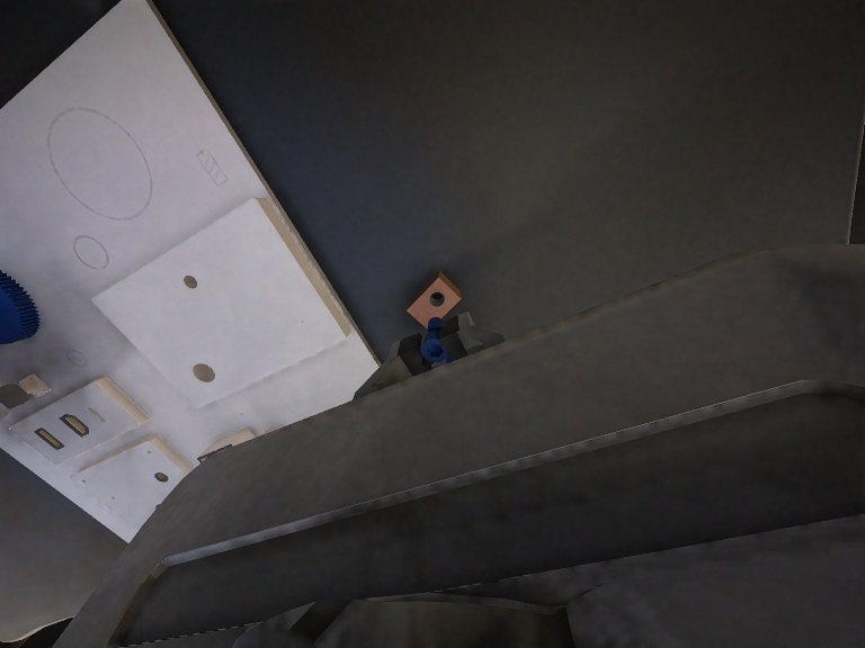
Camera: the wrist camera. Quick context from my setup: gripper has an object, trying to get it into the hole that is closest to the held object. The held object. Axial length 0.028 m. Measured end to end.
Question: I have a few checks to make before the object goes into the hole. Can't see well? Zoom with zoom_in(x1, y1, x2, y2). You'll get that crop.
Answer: zoom_in(390, 260, 510, 380)
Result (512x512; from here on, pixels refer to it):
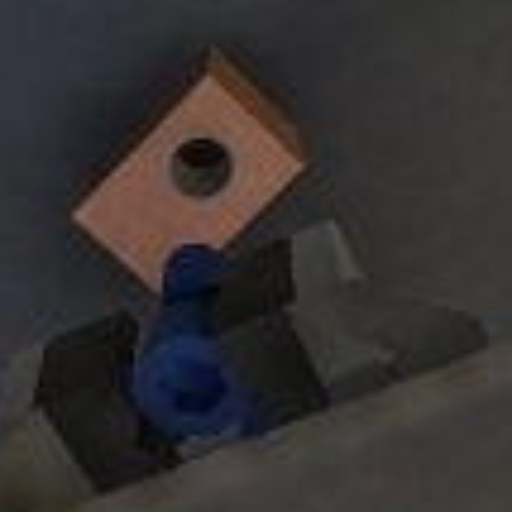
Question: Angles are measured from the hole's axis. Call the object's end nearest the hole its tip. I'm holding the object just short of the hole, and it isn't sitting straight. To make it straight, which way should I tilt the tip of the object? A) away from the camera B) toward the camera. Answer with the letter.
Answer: A
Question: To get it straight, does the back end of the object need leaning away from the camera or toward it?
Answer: Toward the camera
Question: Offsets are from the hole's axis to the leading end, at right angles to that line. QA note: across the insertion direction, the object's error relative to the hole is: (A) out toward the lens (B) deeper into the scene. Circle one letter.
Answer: B
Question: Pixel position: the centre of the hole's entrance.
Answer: (200, 168)
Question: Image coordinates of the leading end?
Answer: (195, 270)
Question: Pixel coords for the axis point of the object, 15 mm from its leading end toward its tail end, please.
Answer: (192, 328)
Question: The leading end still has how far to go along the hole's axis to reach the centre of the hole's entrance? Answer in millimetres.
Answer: Can't tell exactly at this size: roughly 23 to 42 mm. A closer look would settle it.
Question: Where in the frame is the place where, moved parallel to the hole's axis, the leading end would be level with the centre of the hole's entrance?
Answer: (199, 188)
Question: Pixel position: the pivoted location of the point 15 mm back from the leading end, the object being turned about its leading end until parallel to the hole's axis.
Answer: (193, 316)
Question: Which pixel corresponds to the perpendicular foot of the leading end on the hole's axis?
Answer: (196, 246)
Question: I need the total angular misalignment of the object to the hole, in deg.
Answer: 6.2
